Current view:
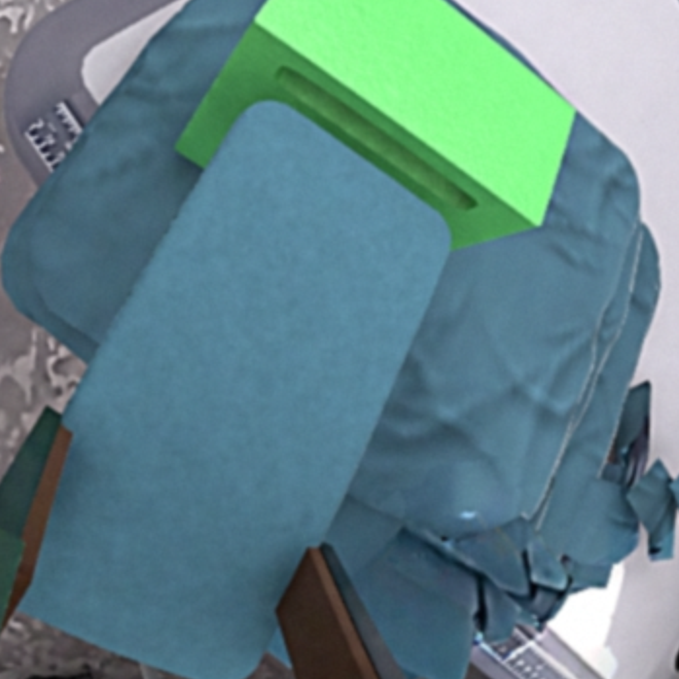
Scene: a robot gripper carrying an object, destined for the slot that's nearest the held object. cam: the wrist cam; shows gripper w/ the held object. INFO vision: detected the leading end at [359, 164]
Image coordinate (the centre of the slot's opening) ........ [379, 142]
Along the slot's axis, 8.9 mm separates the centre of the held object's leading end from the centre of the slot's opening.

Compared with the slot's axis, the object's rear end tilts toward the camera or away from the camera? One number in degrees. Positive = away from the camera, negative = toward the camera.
0

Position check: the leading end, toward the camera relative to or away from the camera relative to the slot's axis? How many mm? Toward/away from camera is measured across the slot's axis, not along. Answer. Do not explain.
Toward, 2.1 mm

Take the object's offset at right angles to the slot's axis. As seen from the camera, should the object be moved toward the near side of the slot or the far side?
far

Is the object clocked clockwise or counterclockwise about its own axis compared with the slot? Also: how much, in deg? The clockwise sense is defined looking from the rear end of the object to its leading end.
Clockwise, 1°

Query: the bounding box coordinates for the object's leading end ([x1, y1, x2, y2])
[262, 98, 450, 224]

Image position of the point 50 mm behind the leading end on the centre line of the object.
[258, 360]

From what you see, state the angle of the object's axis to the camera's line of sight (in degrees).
62°

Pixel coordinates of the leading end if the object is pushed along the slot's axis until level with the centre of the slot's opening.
[374, 134]

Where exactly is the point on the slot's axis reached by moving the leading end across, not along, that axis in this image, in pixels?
[364, 171]
